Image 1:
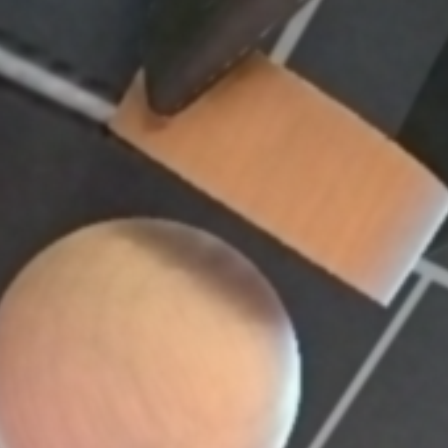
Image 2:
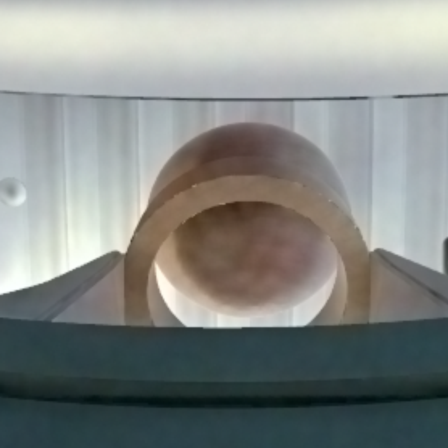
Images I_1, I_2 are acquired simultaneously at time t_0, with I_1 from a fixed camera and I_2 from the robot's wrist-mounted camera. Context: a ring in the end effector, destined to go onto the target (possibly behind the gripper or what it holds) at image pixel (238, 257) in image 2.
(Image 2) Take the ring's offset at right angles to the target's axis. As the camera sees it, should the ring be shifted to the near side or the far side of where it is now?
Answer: the far side

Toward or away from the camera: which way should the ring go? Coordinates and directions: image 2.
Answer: Away from the camera

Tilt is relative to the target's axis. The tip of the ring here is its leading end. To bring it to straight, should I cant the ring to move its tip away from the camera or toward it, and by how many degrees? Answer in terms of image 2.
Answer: Tip toward the camera, 6.6°
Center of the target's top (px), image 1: (221, 244)
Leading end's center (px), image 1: (249, 218)
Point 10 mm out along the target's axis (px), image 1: (262, 175)
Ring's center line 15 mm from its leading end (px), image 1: (313, 114)
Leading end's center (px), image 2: (246, 265)
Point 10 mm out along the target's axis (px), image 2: (232, 278)
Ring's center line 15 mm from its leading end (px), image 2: (247, 292)
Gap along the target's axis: 4 mm
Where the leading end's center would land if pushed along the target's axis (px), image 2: (248, 256)
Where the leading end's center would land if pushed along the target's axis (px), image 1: (231, 248)

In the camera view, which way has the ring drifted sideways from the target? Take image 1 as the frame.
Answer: To the right

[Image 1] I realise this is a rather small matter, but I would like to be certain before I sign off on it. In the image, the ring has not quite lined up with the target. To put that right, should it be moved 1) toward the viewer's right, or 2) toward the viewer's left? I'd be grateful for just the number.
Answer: 2
